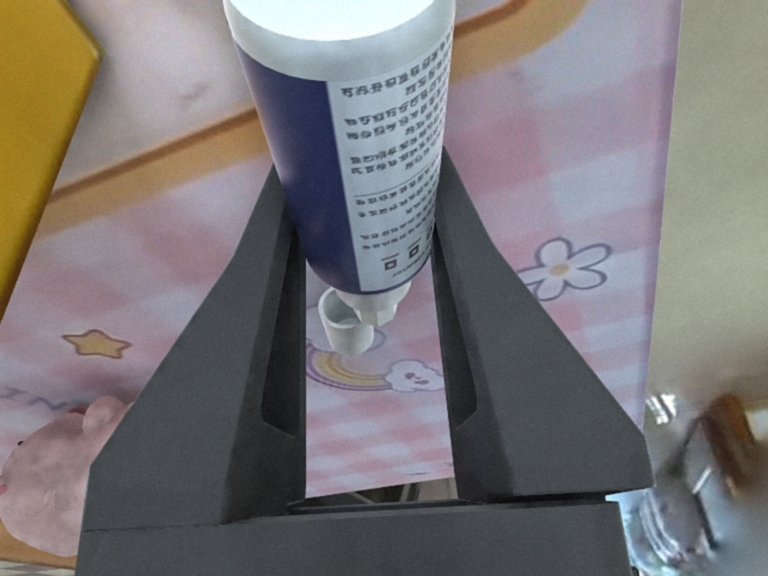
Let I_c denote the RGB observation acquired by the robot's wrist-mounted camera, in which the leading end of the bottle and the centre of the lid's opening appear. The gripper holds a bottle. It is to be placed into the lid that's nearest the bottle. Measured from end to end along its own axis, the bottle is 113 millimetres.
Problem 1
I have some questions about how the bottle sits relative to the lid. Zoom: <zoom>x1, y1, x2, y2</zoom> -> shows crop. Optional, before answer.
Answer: <zoom>250, 180, 490, 420</zoom>
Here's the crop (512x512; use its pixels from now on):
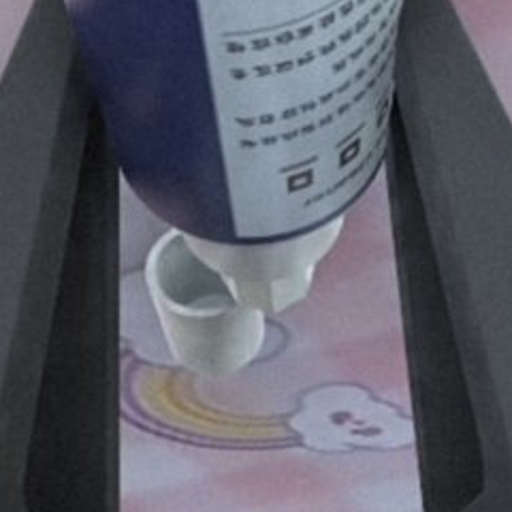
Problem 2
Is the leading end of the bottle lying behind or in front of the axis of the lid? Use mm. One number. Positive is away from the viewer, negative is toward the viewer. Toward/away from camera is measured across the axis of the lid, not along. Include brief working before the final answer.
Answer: Leading end at (268, 269), lid at (203, 266)
Gap along the axis ≈ 10.7 mm
Pushed straight in, it lands at (272, 305)
Its miss has a component of 49.1 px toward the viewer
Scale that way ≈ 5.42 px/mm
Offset = 49.1 / 5.42 = 9.1 mm
Answer: -9.1
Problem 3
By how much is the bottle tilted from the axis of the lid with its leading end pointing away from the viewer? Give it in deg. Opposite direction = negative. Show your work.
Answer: Leading end at (268, 269)
50 mm back along its center line: (247, 87)
If it were straight, that would be at (243, 34)
The difference has a component of 49.2 px toward the viewer
At about 6.77 px/mm, that's 49.2 / 6.77 = 7.3 mm
Its tail end leans asin(7.3 / 50) = 8° that way, so its leading end points away from the viewer
Answer: 8
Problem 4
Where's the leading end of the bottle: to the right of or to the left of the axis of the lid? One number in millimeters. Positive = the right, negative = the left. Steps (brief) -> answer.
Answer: Leading end at (268, 269), lid at (203, 266)
Gap along the axis ≈ 10.7 mm
Pushed straight in, it lands at (272, 305)
Its miss has a component of 62.2 px to the right
Scale that way ≈ 6.35 px/mm
Offset = 62.2 / 6.35 = 9.8 mm
Answer: 9.8
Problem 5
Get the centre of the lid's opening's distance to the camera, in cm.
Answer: 18.6 cm
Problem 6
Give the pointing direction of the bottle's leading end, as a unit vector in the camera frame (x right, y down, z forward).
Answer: [0.03, 0.43, 0.90]
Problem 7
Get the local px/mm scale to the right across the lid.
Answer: 6.3
